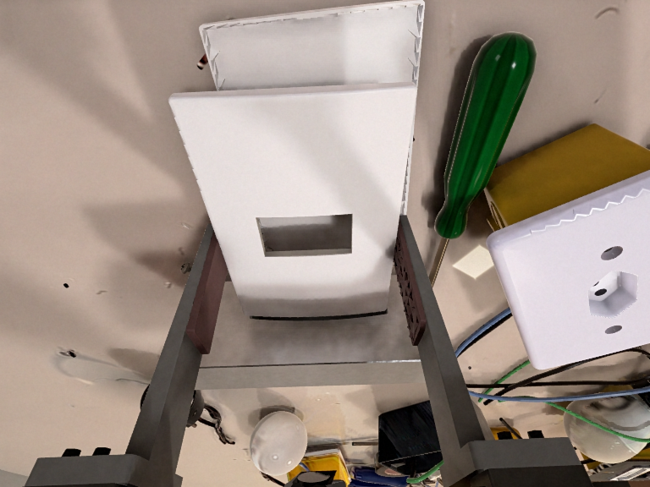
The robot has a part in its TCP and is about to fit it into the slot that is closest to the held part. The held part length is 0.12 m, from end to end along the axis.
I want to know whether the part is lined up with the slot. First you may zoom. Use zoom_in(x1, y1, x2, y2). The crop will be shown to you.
zoom_in(170, 40, 530, 400)
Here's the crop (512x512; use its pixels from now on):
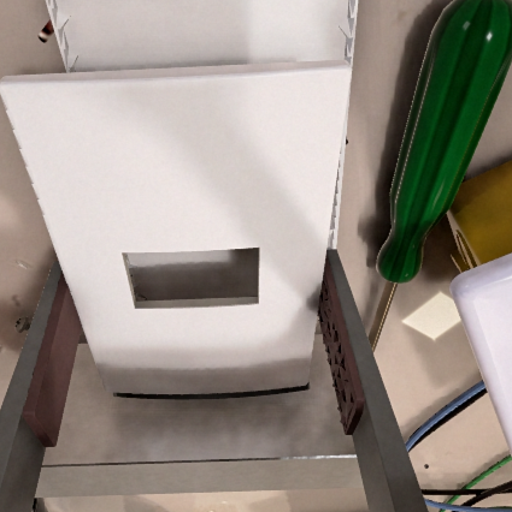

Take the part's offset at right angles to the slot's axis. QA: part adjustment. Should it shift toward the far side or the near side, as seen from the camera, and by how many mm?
Far side, 3.7 mm

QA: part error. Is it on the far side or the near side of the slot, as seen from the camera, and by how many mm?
Near side, 3.7 mm

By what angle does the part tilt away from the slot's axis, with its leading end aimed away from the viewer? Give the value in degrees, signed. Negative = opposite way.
+1

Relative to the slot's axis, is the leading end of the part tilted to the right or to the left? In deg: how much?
0°

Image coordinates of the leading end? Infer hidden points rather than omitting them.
(206, 388)

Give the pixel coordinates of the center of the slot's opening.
(211, 391)

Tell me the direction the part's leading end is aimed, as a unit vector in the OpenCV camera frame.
[0.04, 0.73, 0.68]

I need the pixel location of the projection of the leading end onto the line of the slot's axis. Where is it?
(210, 379)

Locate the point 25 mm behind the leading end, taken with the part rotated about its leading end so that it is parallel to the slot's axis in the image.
(201, 346)

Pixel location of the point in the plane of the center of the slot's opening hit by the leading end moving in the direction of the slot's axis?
(207, 399)
